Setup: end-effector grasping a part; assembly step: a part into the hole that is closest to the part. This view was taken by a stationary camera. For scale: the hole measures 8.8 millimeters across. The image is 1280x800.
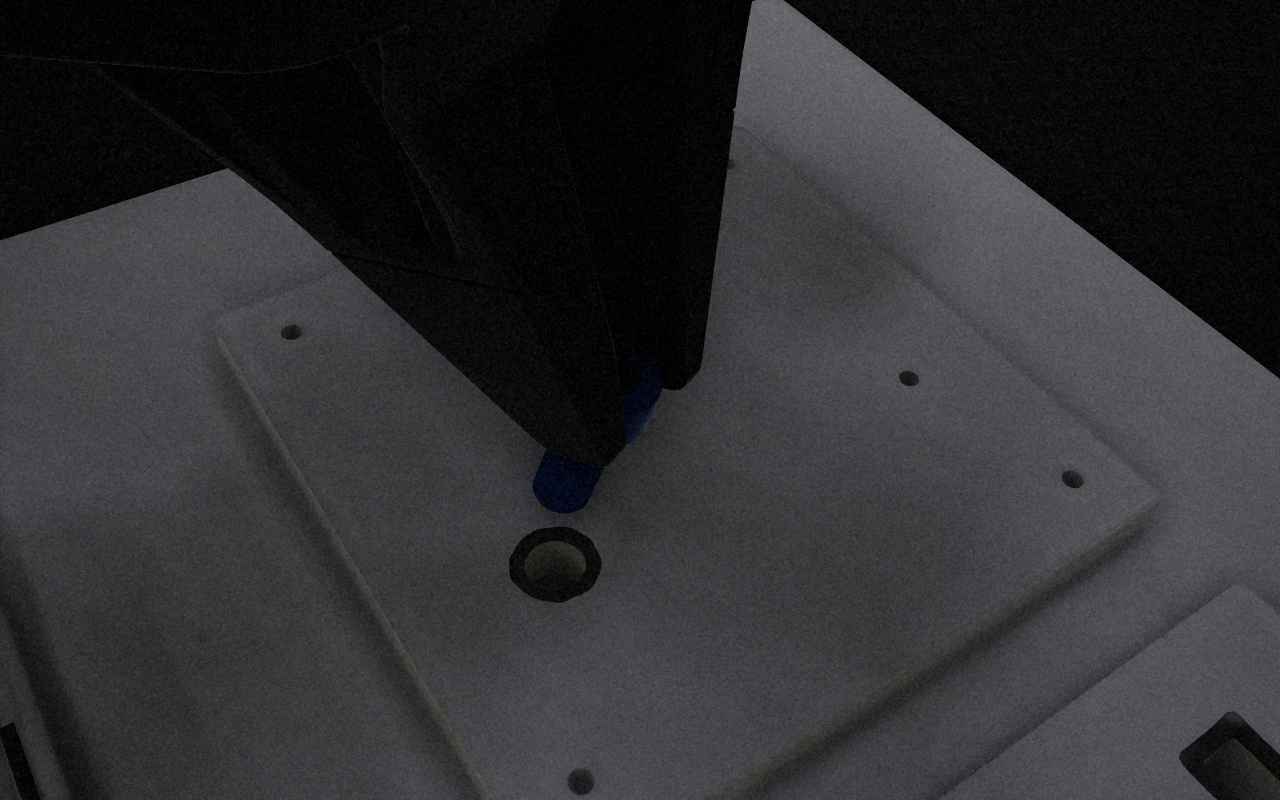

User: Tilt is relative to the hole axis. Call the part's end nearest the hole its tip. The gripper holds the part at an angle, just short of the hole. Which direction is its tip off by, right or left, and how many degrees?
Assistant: Left, 13 degrees
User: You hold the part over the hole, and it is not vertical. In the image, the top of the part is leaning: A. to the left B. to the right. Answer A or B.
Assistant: B
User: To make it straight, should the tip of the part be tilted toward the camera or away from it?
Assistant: The tip should be tilted 5° toward the camera.
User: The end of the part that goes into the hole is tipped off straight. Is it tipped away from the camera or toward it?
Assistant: away
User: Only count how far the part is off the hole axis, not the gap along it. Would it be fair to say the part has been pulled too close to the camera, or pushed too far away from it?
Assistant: pushed
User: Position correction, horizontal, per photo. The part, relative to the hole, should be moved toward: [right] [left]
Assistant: Left
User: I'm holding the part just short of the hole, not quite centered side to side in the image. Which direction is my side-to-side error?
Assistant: Rightward.
